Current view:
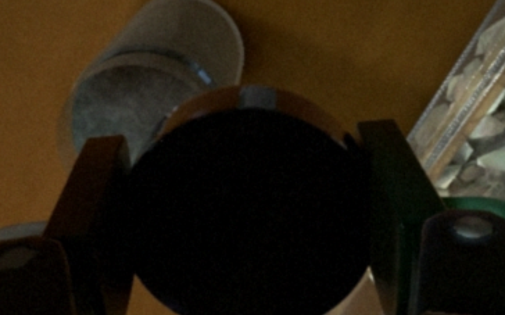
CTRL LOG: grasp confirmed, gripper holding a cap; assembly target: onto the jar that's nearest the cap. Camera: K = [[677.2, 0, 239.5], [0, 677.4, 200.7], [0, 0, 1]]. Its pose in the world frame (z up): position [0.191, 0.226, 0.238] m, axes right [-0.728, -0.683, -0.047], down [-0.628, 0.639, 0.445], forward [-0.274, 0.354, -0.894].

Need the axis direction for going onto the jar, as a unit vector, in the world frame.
[0.00, 0.00, -1.00]

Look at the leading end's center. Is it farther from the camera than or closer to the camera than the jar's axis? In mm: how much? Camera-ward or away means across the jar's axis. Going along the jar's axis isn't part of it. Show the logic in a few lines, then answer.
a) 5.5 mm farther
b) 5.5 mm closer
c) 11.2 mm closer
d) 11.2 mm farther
Leading end at x=250, y=198, jar at x=145, y=134
Gap along the axis ≈ 41.9 mm
Pushed straight on, it lands at x=255, y=122
Its miss has a component of 42.9 px closer to the camera
Scale that way ≈ 3.82 px/mm
Offset = 42.9 / 3.82 = 11.2 mm
Final answer: c

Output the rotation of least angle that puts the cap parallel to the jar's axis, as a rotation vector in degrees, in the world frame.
[1, 1, 0]

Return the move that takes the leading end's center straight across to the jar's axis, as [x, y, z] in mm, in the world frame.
[17.5, 21.3, 0.0]

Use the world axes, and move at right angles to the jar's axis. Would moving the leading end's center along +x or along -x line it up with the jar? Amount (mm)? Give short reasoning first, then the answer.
Move right ≈ -25.2 mm, along [-0.89, -0.45, 0.00]
Move farther from the camera ≈ 11.2 mm, along [-0.45, 0.89, 0.00]
x: -25.2 × -0.89 + 11.2 × -0.45 = 17.4 mm
Final answer: 17.4 mm +x

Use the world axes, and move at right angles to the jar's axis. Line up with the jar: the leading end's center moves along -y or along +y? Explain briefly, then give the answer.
Move right ≈ -25.2 mm, along [-0.89, -0.45, 0.00]
Move farther from the camera ≈ 11.2 mm, along [-0.45, 0.89, 0.00]
y: -25.2 × -0.45 + 11.2 × 0.89 = 21.3 mm
Final answer: +y
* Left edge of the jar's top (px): x=71, y=112
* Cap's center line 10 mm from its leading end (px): x=247, y=225
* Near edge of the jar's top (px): x=162, y=63
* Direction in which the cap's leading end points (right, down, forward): [0.05, -0.47, 0.88]
